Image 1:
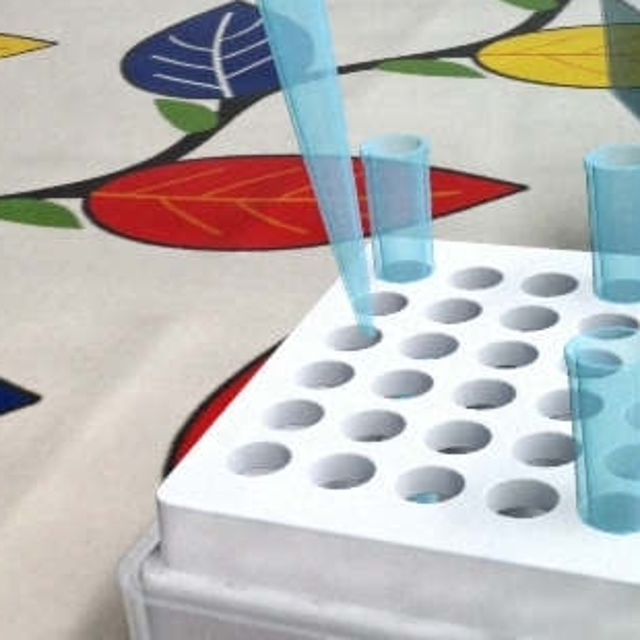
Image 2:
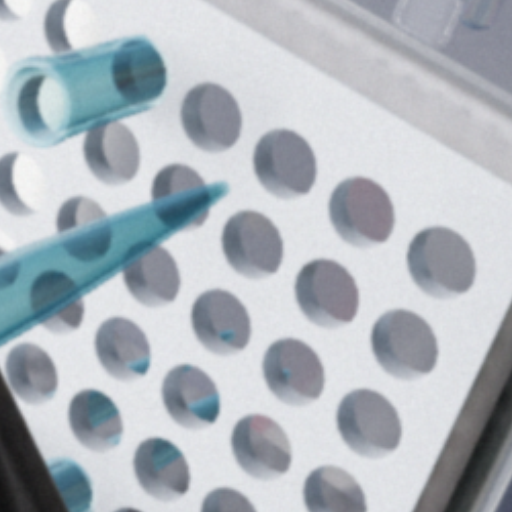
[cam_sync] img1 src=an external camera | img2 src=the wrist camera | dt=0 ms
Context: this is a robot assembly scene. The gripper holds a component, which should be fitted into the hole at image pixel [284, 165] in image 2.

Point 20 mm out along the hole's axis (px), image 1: [416, 322]
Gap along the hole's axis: 20.3 mm
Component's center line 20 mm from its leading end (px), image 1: [328, 161]

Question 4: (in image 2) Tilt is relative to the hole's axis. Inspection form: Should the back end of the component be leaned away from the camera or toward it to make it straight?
The back end should be leaned 7° away from the camera.

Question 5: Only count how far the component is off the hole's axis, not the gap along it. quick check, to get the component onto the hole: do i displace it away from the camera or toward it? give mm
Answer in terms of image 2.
away from the camera, 5.7 mm

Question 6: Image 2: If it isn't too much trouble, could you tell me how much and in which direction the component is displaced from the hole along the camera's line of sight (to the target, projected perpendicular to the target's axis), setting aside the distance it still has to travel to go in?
5.7 mm toward the camera
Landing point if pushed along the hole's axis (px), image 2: [326, 150]
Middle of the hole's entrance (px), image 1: [428, 483]
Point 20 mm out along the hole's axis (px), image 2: [181, 202]
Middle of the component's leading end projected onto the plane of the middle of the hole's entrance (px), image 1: [382, 497]
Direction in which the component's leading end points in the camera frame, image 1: [0.25, 0.91, 0.34]
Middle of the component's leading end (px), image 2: [223, 187]
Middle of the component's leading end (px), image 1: [368, 333]

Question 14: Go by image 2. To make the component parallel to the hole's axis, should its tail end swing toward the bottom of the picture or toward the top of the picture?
Up

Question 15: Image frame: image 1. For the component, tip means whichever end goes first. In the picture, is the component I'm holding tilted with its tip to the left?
No
